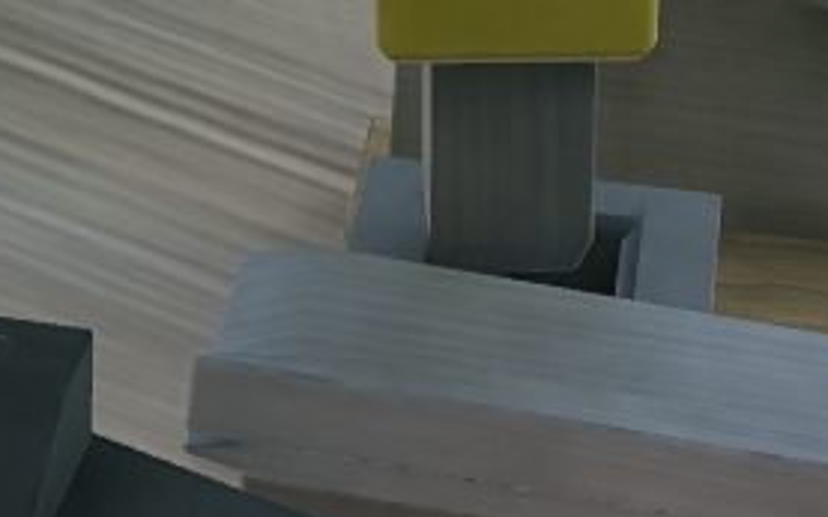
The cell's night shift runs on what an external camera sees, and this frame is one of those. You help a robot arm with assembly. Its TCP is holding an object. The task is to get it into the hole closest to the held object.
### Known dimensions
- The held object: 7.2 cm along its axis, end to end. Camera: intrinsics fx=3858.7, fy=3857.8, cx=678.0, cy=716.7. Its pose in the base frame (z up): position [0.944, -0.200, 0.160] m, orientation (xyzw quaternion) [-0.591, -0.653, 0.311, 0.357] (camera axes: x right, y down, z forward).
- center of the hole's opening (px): x=532, y=253
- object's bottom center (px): x=506, y=246
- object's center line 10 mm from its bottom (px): x=507, y=123
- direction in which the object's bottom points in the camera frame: [-0.03, 0.84, 0.54]
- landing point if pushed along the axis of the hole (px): x=504, y=262
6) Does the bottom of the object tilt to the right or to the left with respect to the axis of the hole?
right
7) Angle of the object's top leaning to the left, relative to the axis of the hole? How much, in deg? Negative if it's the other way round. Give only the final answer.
4
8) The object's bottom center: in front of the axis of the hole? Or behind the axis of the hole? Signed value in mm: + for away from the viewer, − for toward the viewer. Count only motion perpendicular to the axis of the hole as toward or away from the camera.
-1.9
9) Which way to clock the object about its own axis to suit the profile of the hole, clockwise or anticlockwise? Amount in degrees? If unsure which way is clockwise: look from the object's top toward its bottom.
clockwise, 9 degrees
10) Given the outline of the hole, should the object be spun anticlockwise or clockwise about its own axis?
clockwise
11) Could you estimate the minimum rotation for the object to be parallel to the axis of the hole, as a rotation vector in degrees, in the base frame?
[-4, 1, 0]
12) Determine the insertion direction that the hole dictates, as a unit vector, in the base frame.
[0.00, 0.00, -1.00]
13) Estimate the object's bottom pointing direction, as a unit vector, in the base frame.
[0.02, 0.07, -1.00]
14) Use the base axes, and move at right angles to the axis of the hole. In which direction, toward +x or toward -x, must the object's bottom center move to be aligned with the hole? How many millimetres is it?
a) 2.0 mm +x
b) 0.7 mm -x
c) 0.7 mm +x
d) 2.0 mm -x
d
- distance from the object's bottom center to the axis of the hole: 2.8 mm
